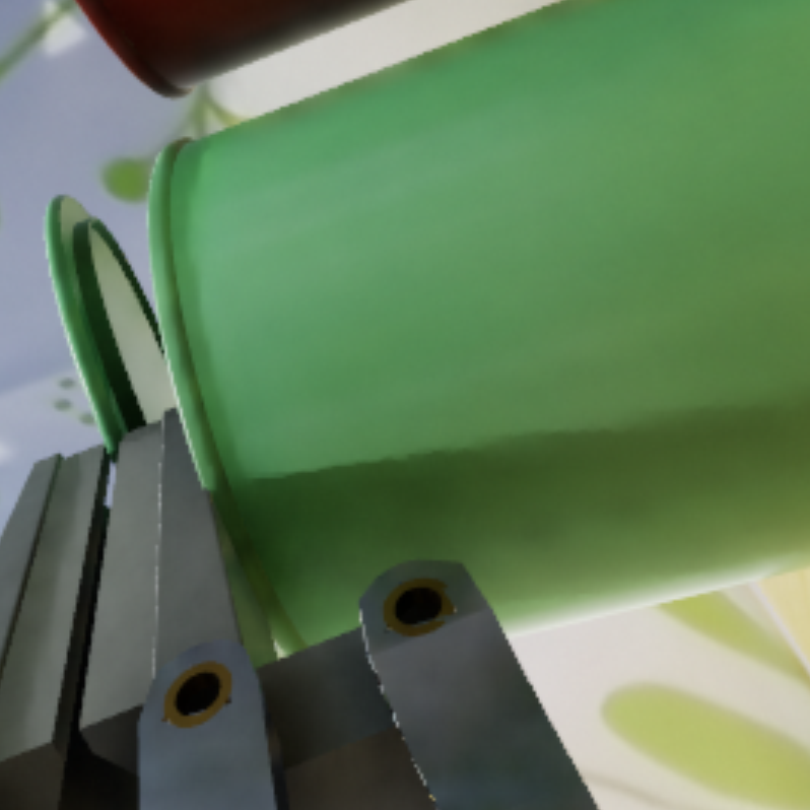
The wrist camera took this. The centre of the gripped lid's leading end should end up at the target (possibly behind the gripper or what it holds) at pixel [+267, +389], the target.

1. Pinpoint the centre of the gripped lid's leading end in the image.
(160, 376)
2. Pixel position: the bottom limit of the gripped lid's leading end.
(224, 544)
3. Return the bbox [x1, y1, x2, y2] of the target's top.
[147, 141, 356, 691]
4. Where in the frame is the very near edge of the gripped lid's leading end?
(128, 375)
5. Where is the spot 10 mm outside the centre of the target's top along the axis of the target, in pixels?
(220, 404)
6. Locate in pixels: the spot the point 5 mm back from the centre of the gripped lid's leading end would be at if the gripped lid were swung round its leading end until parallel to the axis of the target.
(139, 383)
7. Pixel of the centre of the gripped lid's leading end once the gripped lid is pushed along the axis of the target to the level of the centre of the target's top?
(264, 342)
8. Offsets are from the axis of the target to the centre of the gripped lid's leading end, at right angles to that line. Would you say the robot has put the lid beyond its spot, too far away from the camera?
Yes
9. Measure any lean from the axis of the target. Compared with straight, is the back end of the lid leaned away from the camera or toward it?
Toward the camera
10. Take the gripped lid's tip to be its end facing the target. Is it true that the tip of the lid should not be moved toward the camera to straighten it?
No
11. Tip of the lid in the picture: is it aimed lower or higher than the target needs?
higher
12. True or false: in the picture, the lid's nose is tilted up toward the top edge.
True
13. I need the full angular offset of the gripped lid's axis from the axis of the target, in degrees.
13.9
